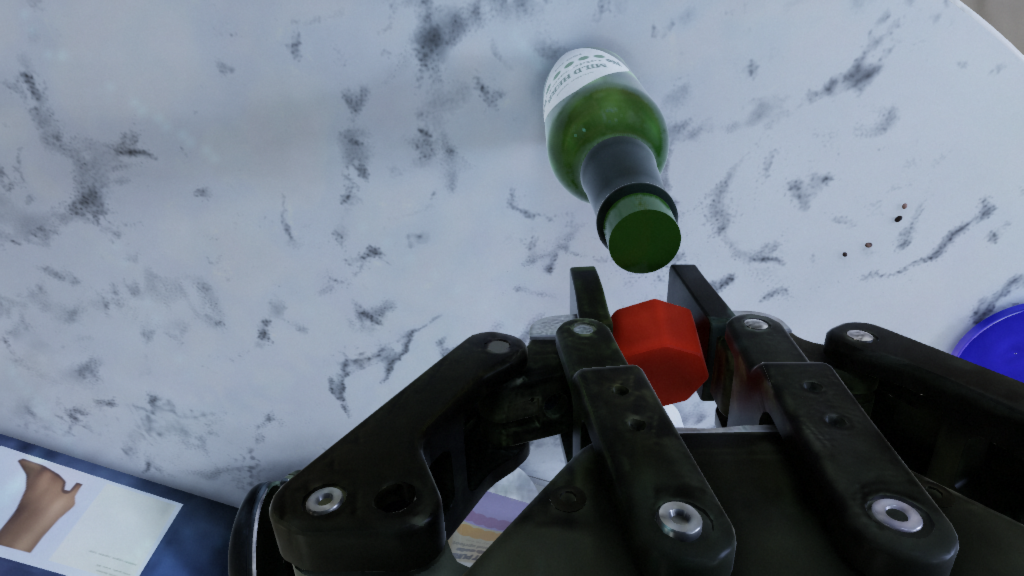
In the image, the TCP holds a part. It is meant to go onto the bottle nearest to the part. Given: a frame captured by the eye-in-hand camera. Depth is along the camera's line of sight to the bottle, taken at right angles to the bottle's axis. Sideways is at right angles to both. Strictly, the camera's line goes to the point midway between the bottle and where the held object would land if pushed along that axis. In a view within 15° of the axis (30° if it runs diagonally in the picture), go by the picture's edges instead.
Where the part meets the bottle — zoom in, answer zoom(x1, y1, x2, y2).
zoom(500, 120, 780, 400)
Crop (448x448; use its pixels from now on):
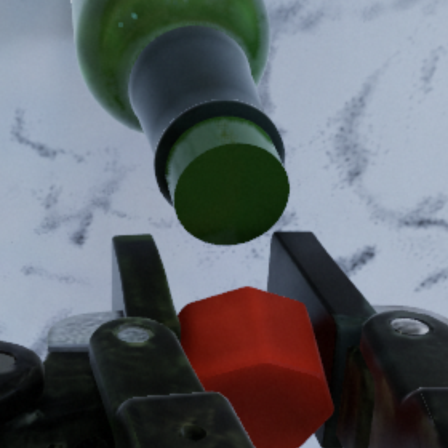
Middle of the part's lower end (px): [236, 342]
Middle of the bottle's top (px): [231, 196]
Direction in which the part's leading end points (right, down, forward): [0.00, -0.67, 0.74]
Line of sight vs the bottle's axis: 30°
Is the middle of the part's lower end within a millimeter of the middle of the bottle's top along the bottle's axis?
No
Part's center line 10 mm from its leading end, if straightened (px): [248, 383]
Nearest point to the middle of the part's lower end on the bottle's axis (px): [263, 278]
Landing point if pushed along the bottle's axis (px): [209, 254]
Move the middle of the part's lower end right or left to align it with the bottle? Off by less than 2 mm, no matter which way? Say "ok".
Right
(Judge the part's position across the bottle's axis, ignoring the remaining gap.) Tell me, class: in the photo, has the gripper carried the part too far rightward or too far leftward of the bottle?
It has carried it too far leftward.
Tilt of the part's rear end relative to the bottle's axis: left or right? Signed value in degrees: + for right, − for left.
-3
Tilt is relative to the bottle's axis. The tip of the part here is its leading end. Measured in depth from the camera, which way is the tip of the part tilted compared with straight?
Toward the camera
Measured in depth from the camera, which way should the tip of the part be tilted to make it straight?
Away from the camera
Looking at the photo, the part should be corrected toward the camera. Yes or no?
Yes
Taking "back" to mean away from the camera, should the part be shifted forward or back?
forward
